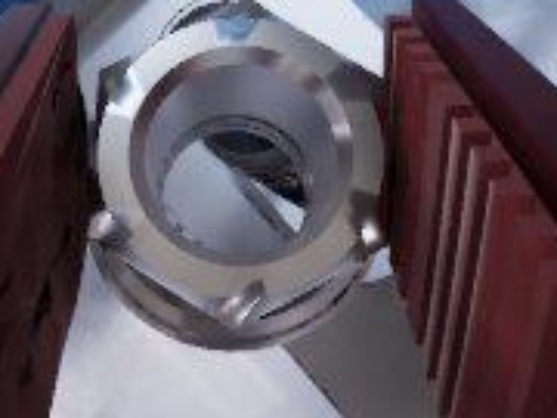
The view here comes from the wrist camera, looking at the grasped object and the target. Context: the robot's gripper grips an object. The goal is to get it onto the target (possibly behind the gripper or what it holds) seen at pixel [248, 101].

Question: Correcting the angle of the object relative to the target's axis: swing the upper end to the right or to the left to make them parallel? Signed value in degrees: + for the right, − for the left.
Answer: -15
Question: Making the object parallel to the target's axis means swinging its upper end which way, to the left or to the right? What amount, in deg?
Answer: 15° left
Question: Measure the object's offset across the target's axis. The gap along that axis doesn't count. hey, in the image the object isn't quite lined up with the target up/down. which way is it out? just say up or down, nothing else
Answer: down
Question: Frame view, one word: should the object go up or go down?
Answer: up
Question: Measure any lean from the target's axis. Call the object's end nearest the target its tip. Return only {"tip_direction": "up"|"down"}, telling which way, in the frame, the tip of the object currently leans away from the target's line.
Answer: {"tip_direction": "down"}
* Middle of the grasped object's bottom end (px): (234, 200)
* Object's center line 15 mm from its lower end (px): (237, 175)
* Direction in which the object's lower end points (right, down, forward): [0.00, 0.23, 0.97]
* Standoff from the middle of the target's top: 5.8 mm
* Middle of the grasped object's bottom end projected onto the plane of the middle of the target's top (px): (246, 205)
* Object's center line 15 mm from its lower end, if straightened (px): (194, 182)
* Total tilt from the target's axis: 15°
